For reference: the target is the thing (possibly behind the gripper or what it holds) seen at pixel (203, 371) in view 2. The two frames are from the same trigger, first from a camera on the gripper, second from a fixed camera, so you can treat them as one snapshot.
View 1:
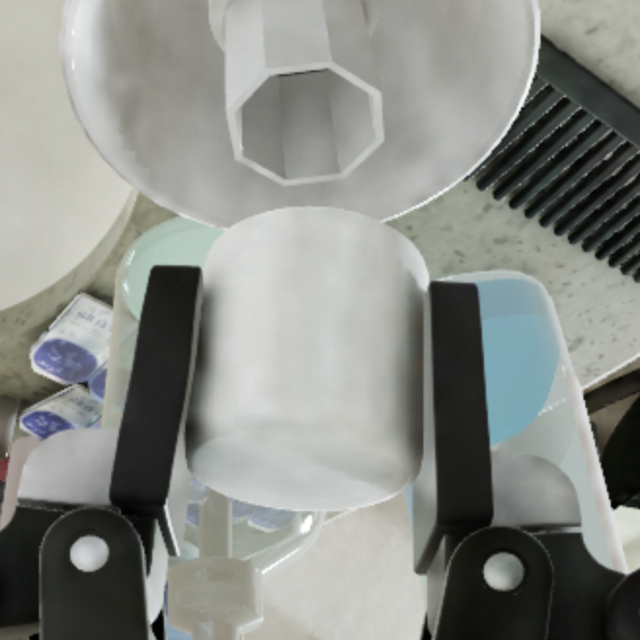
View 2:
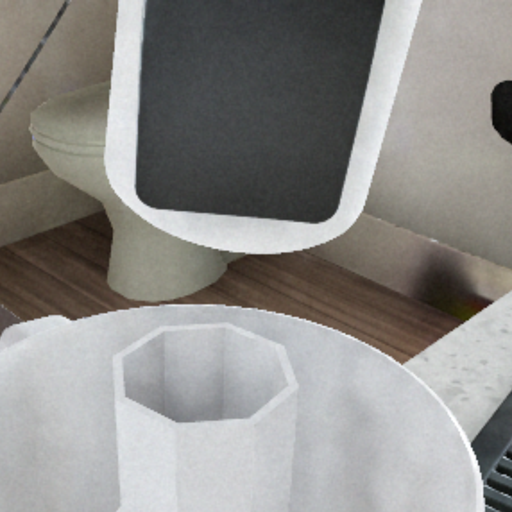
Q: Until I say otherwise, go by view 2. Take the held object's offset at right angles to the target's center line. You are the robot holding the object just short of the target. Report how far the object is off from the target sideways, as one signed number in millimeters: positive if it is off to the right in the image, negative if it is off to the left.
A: +3.9 mm
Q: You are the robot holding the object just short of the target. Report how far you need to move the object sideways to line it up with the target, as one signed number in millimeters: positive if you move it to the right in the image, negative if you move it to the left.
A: -3.9 mm
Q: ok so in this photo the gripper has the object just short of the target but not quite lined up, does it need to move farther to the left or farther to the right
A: farther to the left
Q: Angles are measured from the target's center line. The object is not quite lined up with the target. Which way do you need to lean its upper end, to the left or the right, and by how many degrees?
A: To the left, 7°
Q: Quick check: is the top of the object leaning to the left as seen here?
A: No.
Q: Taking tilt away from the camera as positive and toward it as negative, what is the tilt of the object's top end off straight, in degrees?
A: -7°
